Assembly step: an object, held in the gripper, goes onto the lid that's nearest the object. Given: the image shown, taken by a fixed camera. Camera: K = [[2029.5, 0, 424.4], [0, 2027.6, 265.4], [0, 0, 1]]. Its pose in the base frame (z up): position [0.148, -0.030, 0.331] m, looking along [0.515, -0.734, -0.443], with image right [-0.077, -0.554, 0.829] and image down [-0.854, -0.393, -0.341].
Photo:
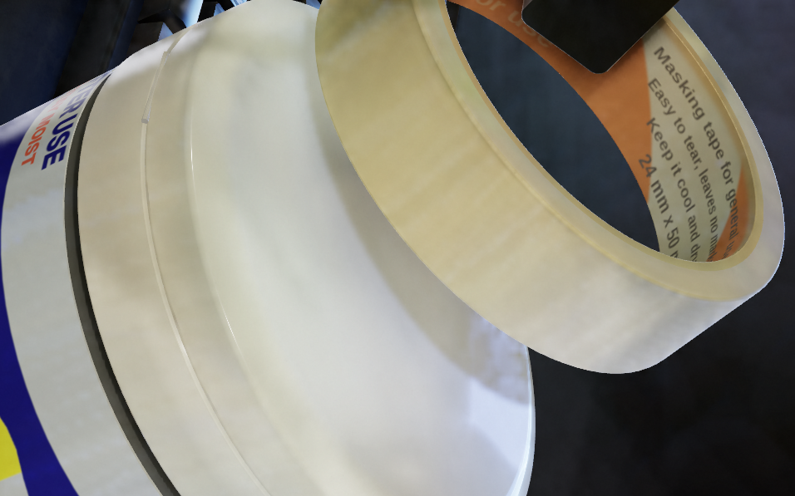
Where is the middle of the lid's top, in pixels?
(400, 260)
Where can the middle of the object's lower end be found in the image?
(510, 160)
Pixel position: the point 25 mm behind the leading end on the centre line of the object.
(603, 81)
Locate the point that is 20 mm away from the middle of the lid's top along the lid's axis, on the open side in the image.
(495, 220)
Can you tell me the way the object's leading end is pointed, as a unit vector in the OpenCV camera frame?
[-0.64, 0.54, 0.55]
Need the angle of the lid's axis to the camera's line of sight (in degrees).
63°
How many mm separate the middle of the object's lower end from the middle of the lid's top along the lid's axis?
14.9 mm
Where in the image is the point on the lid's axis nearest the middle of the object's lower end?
(470, 231)
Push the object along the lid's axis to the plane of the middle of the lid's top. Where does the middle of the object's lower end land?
(444, 188)
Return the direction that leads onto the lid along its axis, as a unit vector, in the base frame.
[0.00, 0.00, -1.00]
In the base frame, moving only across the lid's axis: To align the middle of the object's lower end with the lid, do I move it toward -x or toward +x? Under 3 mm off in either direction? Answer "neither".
-x
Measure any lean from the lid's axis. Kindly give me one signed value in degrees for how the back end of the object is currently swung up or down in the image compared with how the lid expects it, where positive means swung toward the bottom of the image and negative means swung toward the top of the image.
-15°
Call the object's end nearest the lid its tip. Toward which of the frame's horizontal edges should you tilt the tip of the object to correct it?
Toward the top edge
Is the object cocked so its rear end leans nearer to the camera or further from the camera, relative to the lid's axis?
Nearer
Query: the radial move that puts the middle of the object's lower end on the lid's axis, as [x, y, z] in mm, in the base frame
[-24.3, 17.9, 0.0]
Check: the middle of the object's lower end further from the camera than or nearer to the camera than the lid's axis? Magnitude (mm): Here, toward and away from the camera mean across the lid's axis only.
Further, 28.9 mm
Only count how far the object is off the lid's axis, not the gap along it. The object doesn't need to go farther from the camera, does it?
No, it doesn't.
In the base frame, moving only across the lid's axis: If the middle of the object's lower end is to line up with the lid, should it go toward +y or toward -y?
+y
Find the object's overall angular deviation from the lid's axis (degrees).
17°
